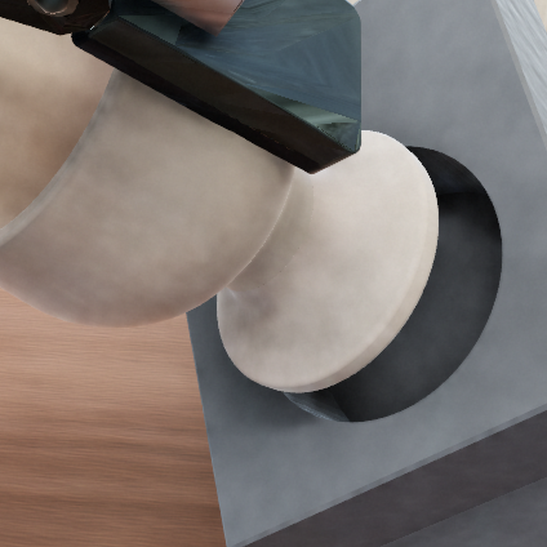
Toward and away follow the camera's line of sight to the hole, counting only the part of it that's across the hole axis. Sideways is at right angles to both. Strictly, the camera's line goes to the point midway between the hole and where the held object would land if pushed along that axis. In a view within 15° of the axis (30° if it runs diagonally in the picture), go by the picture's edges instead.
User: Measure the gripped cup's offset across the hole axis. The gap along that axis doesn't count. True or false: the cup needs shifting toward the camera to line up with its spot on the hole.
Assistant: True

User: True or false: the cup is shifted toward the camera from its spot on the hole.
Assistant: False

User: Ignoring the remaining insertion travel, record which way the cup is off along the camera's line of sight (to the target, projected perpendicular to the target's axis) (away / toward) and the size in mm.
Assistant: Away, 2.3 mm

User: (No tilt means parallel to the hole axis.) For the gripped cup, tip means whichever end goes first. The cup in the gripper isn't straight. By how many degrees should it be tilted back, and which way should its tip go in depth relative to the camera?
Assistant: 8°, tip away from the camera

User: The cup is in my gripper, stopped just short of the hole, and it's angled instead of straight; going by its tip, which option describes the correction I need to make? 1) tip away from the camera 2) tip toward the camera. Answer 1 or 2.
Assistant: 1
